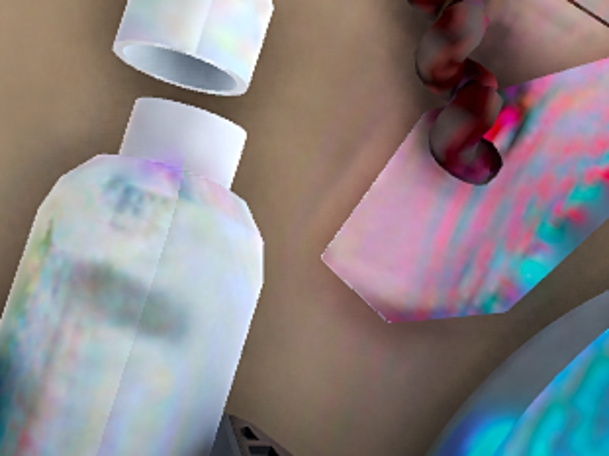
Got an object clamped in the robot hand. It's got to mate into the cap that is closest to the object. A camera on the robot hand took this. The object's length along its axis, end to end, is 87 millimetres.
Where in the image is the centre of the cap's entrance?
(179, 68)

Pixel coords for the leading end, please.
(191, 118)

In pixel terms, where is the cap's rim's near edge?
(184, 53)

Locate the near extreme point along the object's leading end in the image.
(195, 107)

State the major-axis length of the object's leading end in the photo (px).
116

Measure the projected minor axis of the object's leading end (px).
22

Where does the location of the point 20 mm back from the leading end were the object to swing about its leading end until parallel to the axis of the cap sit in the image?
(145, 259)

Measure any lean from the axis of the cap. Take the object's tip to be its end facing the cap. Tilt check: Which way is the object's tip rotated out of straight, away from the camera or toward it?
The tip is rotated 2° toward the camera.

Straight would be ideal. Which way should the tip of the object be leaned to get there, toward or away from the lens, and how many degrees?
Away from the lens, 2°

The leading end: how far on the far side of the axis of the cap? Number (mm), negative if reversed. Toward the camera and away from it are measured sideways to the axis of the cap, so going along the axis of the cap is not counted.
-7.4

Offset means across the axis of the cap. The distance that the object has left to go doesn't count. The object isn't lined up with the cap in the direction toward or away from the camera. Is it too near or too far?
Too near
